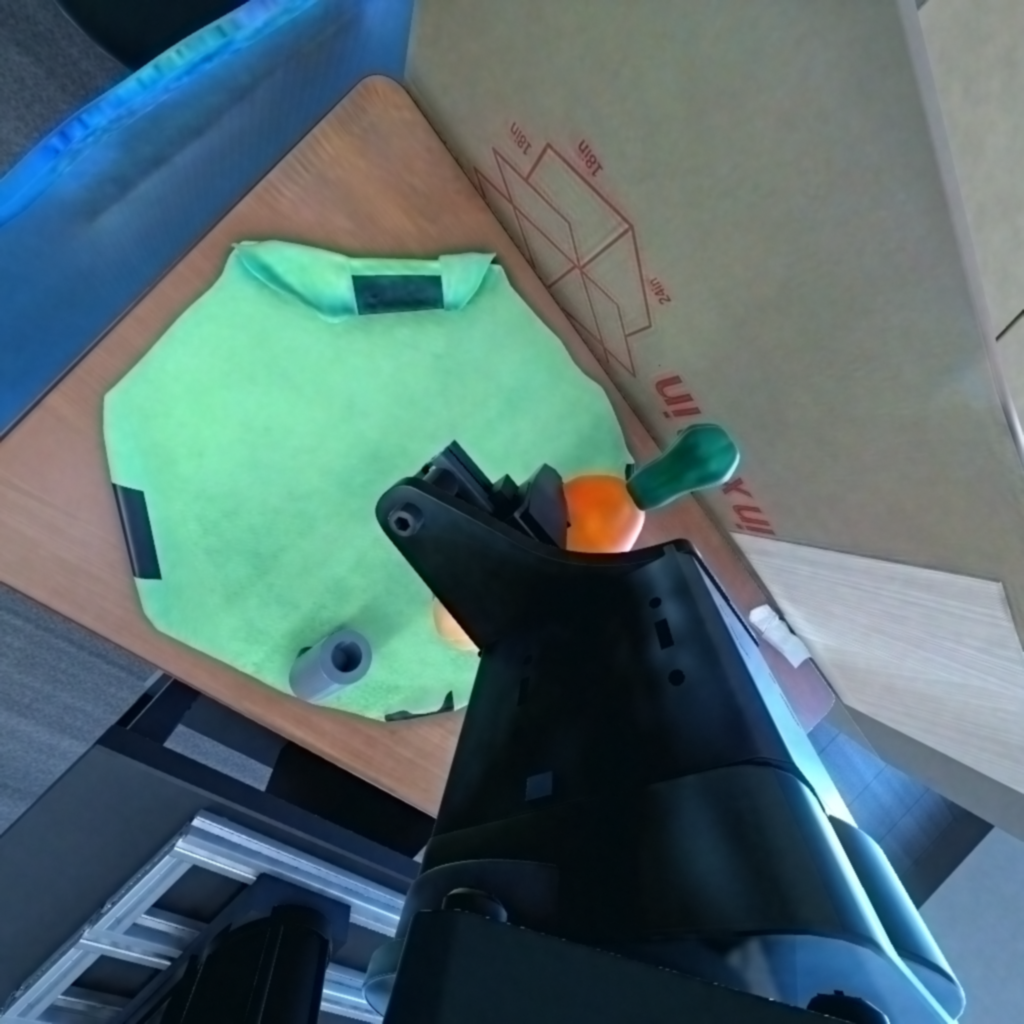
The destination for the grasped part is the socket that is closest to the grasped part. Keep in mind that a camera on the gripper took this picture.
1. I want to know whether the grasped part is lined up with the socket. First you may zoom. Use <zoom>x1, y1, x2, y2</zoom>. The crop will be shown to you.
<zoom>260, 530, 490, 760</zoom>
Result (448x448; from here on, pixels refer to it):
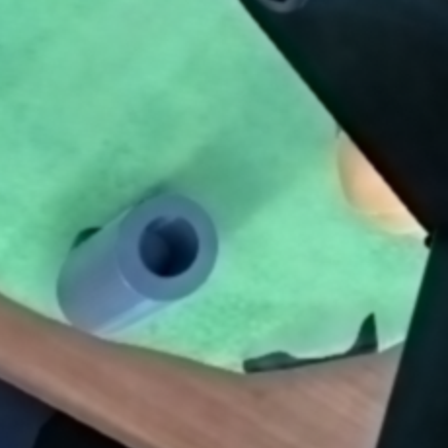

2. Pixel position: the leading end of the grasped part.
(355, 140)

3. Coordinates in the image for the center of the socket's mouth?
(169, 245)

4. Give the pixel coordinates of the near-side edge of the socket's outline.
(142, 261)

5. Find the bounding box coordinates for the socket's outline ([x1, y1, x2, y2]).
[138, 214, 198, 277]

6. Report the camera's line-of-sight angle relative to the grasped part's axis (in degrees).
43

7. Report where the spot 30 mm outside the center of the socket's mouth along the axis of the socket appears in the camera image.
(220, 214)

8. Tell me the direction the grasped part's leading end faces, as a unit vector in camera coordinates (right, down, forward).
[-0.71, 0.49, 0.51]

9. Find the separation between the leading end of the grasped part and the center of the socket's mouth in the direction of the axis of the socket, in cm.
9.7

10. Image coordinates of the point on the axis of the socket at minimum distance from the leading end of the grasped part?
(369, 124)

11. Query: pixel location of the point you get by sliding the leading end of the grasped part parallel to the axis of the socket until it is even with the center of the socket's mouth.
(154, 260)

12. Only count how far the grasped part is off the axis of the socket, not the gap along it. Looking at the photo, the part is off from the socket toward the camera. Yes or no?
Yes

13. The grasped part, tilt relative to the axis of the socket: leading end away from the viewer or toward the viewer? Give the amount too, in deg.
1 degree toward
